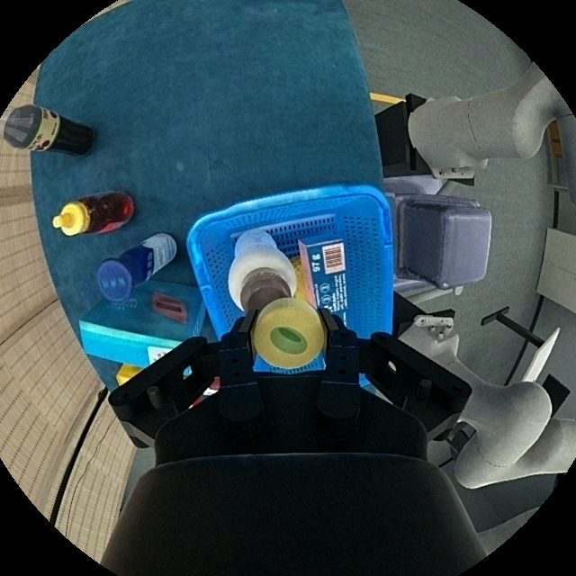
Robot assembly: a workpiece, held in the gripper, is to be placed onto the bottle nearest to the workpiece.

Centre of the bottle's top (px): (268, 306)
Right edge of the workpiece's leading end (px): (319, 319)
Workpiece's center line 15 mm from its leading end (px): (288, 338)
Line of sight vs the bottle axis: 26 deg
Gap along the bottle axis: 32 mm
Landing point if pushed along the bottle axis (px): (281, 305)
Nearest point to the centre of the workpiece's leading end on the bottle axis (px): (273, 328)
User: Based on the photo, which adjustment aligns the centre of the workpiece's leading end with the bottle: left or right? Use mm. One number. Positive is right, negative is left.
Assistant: -10
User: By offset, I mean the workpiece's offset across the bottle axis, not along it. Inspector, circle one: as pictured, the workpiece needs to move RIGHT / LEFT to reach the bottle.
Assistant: Left
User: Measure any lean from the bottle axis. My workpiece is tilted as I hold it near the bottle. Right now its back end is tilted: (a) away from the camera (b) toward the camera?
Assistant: b
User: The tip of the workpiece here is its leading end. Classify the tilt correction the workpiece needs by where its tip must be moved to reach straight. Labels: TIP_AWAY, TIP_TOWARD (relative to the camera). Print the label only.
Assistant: TIP_TOWARD
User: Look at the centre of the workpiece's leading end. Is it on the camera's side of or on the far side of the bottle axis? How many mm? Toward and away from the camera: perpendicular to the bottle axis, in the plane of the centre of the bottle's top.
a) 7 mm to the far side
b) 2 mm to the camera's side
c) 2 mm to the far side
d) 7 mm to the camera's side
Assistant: c
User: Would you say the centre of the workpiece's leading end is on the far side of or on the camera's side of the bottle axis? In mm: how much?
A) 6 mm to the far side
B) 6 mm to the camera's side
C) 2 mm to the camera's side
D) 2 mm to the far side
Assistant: D
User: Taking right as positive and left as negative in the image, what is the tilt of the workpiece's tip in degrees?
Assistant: 8°
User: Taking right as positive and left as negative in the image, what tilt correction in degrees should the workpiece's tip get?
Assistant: -8°
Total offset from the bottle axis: 10 mm
